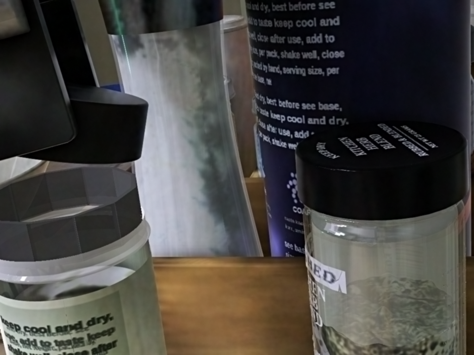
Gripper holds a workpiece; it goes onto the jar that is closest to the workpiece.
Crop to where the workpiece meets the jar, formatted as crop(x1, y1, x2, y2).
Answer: crop(0, 40, 250, 290)
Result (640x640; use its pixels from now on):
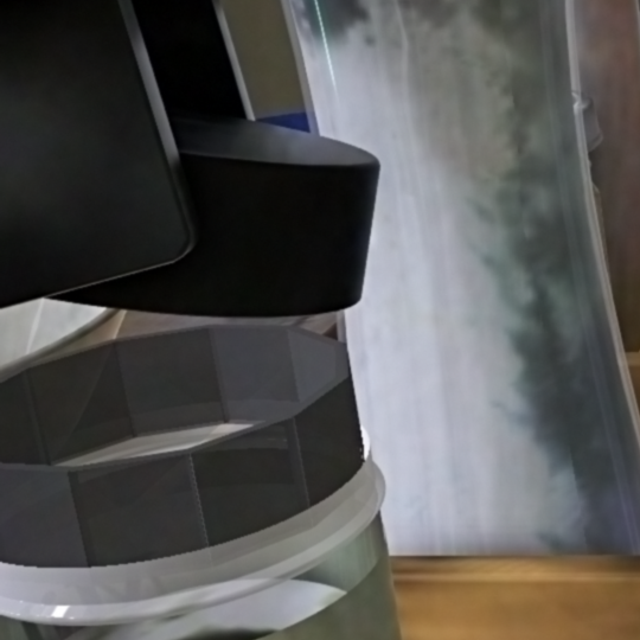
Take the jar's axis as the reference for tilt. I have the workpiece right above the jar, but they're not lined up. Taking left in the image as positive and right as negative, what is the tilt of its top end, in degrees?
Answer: -18°
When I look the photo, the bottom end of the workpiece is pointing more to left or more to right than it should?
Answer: left
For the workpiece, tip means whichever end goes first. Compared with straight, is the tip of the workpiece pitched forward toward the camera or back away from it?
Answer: The tip is pitched forward toward the camera.
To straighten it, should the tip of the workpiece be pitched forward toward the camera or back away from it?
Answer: The tip should be pitched back away from the camera.
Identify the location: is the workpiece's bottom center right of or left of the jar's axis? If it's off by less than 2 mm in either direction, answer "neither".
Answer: neither
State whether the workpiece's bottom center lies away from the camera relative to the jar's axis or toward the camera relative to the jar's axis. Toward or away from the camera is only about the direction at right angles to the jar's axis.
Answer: Away
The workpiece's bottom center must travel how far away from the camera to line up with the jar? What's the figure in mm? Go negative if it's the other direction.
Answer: -2.4
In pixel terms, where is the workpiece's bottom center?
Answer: (126, 264)
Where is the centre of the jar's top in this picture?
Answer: (147, 390)
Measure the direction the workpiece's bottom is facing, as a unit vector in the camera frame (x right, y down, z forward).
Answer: [-0.17, 0.97, 0.18]
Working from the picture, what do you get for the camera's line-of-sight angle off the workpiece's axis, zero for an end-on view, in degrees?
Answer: 80 degrees
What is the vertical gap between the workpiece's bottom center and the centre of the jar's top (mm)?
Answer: 13.8 mm
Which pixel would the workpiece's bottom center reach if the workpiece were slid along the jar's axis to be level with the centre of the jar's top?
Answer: (150, 382)
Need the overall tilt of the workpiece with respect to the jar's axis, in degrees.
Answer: 18 degrees
